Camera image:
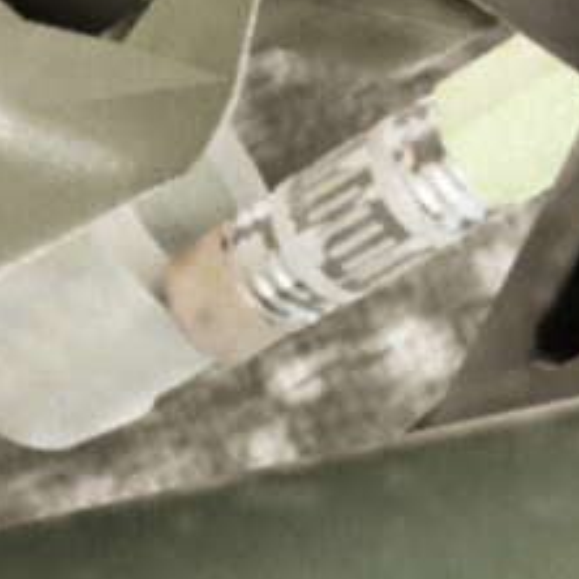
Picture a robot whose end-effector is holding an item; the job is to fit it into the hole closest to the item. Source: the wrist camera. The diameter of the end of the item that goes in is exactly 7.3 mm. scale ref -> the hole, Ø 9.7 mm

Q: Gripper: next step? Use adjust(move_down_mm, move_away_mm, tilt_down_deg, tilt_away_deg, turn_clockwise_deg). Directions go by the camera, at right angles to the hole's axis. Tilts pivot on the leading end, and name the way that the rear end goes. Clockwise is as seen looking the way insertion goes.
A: adjust(-5.8, 5.0, 0, -1, 0)
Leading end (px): (202, 311)
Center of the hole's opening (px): (181, 198)
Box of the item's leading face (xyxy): [158, 255, 245, 368]
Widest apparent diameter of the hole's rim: 175 px
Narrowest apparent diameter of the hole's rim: 93 px
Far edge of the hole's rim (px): (221, 175)
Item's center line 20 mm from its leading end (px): (488, 138)
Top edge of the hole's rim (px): (135, 123)
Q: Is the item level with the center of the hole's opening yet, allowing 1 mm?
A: Yes
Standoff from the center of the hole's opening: 0.5 mm
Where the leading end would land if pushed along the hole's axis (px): (196, 315)
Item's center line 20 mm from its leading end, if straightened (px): (486, 139)
